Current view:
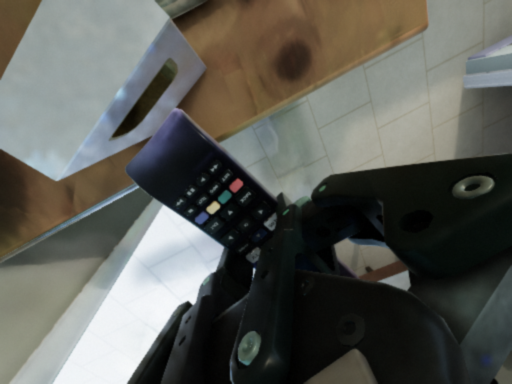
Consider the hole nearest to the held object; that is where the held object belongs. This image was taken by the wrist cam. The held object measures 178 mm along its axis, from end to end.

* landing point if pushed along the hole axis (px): [130, 120]

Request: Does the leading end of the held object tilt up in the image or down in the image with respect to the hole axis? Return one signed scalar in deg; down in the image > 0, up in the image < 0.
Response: -2

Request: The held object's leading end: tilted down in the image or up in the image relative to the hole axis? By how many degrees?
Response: up, 2°
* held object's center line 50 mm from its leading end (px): [222, 196]
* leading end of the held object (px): [151, 136]
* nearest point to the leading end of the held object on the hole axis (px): [167, 118]
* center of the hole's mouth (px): [147, 102]
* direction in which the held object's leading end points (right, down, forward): [-0.68, -0.63, -0.38]
